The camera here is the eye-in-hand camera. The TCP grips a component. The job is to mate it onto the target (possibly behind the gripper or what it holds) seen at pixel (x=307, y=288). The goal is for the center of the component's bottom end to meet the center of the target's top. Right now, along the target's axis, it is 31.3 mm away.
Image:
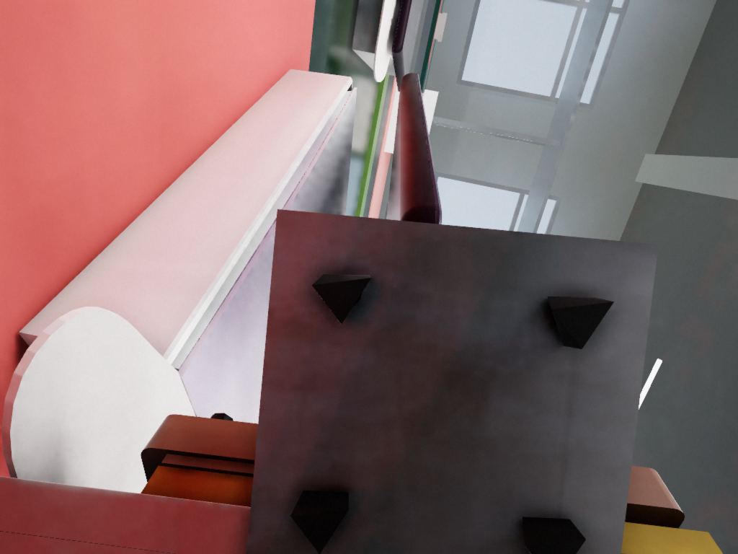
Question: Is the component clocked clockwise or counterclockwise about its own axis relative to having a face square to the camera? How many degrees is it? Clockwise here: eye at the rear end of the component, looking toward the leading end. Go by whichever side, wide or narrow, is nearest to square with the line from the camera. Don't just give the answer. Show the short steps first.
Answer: Across its leading end, its midline runs from (376, 338) to (401, 115)
Square to the camera, that would run from (374, 372) to (399, 117)
So it's rolled about 32° counterclockwise
Answer: 32 degrees counterclockwise
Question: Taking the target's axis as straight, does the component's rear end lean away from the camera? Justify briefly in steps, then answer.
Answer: If it were straight, the component would be seen about 88° from end-on
It's seen about 91° from end-on
Its rear end leans 91 - 88 = 3° away from the camera, so its leading end points toward the camera
Answer: yes
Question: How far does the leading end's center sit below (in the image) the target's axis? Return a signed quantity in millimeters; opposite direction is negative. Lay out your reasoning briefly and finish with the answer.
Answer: Leading end at (386, 247), target at (307, 288)
Gap along the axis ≈ 31.3 mm
Pushed straight on, it lands at (317, 232)
Its miss has a component of 56.9 px up in the image
Scale that way ≈ 2.24 px/mm
Offset = 56.9 / 2.24 = 25.4 mm
Answer: -25.4
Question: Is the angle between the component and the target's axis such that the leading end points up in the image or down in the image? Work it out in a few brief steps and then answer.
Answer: Leading end at (386, 247)
10 mm back along its center line: (409, 249)
If it were straight, that would be at (409, 252)
The difference has a component of 2.8 px up in the image
At about 2.3 px/mm, that's 2.8 / 2.3 = 1.2 mm
Its rear end leans asin(1.2 / 10) = 7° that way, so its leading end points down in the image
Answer: down
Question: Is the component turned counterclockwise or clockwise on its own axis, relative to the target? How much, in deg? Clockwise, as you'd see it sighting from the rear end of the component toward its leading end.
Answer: 8 degrees clockwise
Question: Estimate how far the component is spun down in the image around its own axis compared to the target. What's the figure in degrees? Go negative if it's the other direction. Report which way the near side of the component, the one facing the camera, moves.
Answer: -8
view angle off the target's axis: 79 degrees
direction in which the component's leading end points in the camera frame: [-1.00, -0.09, 0.01]
